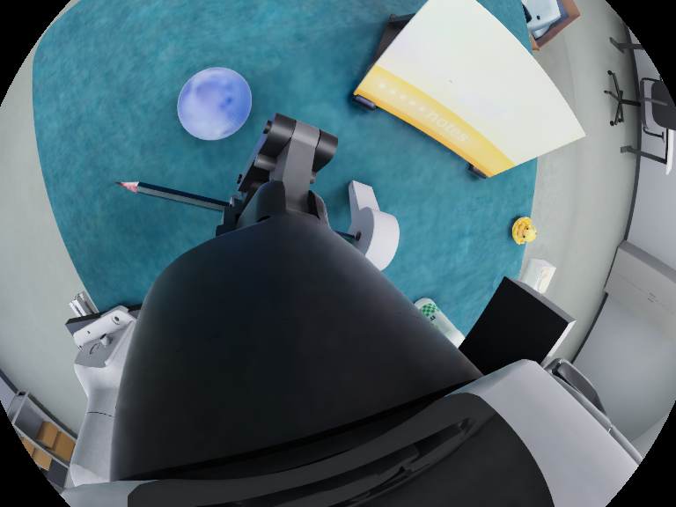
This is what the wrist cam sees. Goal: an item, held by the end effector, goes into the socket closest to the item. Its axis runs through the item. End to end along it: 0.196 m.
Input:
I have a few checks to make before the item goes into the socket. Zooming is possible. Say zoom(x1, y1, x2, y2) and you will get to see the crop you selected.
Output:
zoom(300, 200, 400, 300)
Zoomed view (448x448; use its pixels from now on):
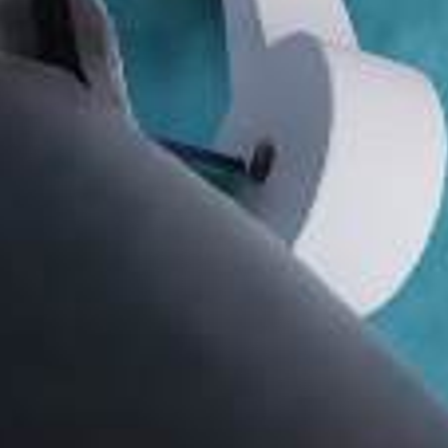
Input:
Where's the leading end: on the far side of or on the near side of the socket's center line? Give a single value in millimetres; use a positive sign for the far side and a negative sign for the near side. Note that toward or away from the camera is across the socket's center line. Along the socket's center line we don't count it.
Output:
3
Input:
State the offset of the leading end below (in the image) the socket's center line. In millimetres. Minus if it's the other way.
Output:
5
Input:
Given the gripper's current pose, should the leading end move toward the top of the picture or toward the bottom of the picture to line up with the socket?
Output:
Up
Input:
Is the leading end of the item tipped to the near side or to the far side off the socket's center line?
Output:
Far side
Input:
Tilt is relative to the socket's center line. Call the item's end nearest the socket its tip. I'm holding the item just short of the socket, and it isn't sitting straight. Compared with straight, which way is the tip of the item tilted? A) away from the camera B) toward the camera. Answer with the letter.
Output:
A
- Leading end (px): (237, 179)
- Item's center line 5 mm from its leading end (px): (215, 174)
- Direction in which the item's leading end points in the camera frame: [0.84, 0.19, 0.50]
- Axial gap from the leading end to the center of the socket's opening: 3 mm
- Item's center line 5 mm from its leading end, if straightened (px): (213, 173)
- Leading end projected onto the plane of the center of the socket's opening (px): (250, 183)
